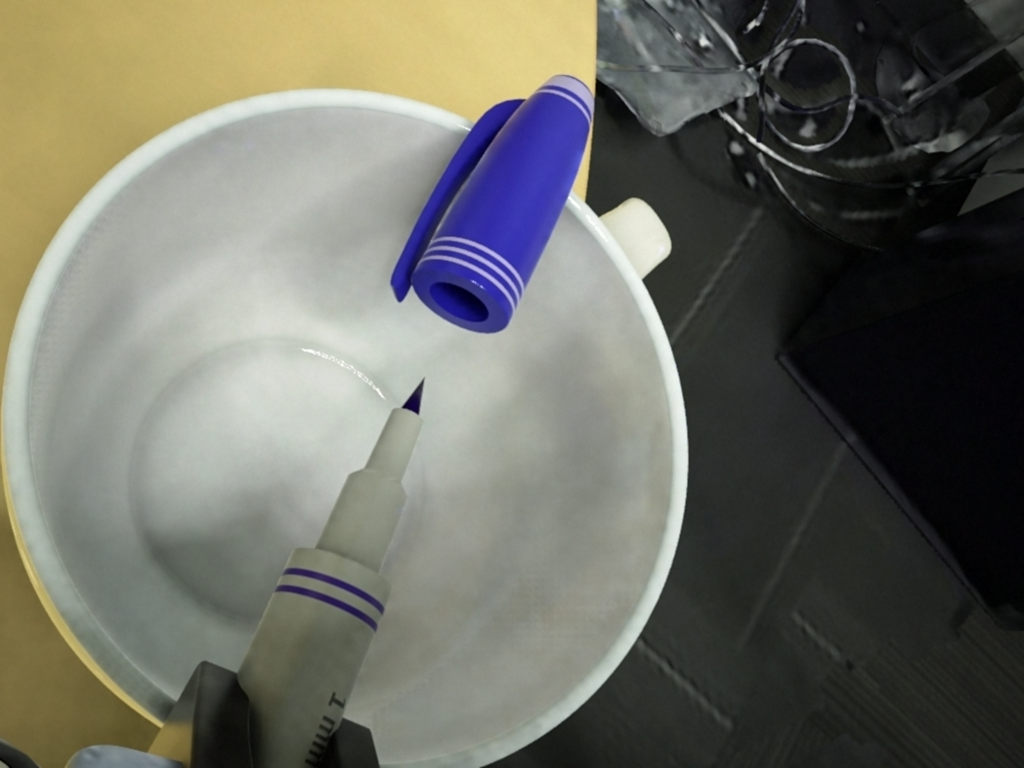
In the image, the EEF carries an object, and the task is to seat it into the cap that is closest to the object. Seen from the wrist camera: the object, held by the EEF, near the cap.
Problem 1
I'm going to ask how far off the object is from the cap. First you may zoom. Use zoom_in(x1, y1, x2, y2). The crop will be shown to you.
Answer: zoom_in(320, 230, 600, 510)
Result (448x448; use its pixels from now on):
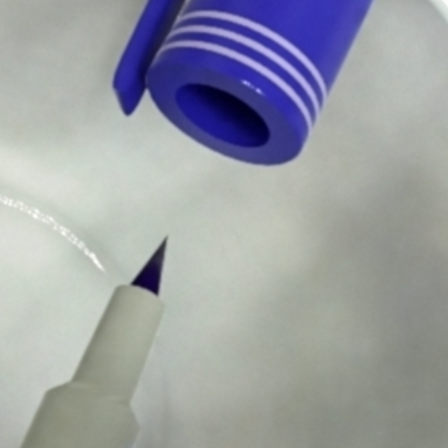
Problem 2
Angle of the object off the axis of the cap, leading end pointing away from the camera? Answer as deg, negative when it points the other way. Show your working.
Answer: Leading end at [168, 234]
20 mm back along its center line: [96, 404]
If it were straight, that would be at [78, 402]
The difference has a component of 4.7 px towards the camera
At about 2.63 px/mm, that's 4.7 / 2.63 = 1.8 mm
Its back end leans asin(1.8 / 20) = 5° that way, so its leading end points away from the camera
So: 5
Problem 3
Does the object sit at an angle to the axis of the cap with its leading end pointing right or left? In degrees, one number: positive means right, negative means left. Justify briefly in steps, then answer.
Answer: Leading end at [168, 234]
20 mm back along its center line: [96, 404]
If it were straight, that would be at [78, 402]
The difference has a component of 15.9 px right
At about 10.32 px/mm, that's 15.9 / 10.32 = 1.5 mm
Its back end leans asin(1.5 / 20) = 4° that way, so its leading end points left
So: -4
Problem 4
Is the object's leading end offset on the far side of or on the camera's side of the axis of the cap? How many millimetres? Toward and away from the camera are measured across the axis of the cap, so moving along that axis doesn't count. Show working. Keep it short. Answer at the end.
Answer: Leading end at [168, 234], cap at [222, 116]
Gap along the axis ≈ 14.1 mm
Pushed straight in, it lands at [225, 125]
Its miss has a component of 6.5 px away from the camera
Scale that way ≈ 4.15 px/mm
Offset = 6.5 / 4.15 = 1.6 mm
So: Far side, 1.6 mm
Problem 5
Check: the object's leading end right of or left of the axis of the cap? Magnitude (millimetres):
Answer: Right, 0.7 mm
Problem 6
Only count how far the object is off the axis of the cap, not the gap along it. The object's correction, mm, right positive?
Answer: -0.7 mm
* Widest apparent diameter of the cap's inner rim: 105 px
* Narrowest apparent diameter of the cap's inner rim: 46 px
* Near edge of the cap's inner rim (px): [233, 95]
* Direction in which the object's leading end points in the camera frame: [0.31, -0.83, 0.47]
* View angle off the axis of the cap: 64°
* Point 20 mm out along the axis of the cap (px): [138, 274]
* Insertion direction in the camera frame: [0.40, -0.83, 0.40]
